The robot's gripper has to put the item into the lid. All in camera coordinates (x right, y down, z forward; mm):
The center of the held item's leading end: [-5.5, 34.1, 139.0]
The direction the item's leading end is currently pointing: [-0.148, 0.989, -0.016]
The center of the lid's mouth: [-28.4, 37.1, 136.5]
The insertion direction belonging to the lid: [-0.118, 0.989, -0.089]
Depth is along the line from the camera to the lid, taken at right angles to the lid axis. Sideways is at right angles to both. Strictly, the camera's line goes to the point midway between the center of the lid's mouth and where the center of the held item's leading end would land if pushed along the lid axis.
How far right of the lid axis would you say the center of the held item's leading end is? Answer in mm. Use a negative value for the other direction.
22.5
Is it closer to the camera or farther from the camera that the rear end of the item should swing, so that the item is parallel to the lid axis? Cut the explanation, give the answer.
Farther
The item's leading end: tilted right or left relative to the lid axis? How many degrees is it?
Left, 1 deg
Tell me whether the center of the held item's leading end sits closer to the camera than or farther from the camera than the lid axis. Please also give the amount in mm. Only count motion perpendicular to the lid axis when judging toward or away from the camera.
0.0 mm
